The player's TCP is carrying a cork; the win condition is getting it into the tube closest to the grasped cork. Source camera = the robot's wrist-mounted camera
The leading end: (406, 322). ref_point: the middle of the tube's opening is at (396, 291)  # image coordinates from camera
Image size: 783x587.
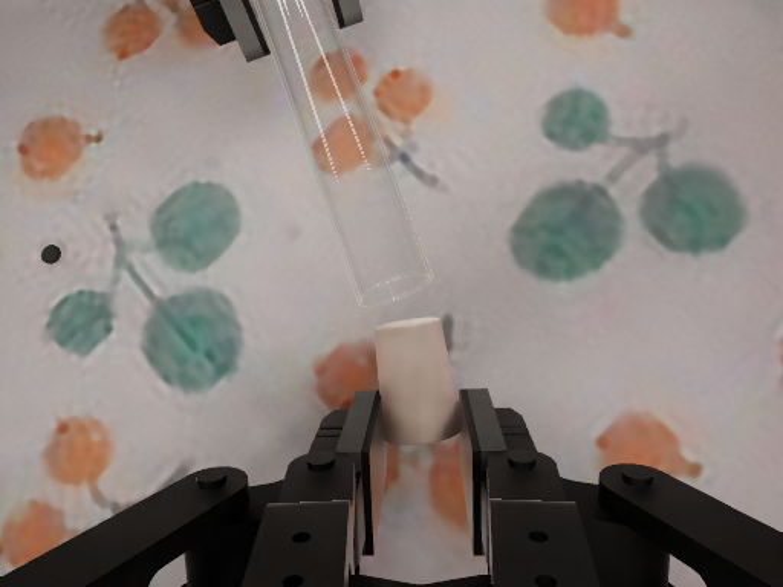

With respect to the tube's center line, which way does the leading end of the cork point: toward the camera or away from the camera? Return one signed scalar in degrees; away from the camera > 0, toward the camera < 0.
-17
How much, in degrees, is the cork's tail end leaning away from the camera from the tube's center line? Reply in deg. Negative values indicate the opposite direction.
17
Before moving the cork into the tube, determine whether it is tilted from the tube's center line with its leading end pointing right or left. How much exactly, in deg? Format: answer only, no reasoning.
11° right
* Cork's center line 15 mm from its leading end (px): (416, 384)
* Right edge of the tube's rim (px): (429, 278)
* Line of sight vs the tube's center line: 76°
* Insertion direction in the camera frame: [-0.33, -0.91, 0.24]
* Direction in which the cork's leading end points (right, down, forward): [-0.15, -0.99, -0.06]
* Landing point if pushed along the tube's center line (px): (395, 290)
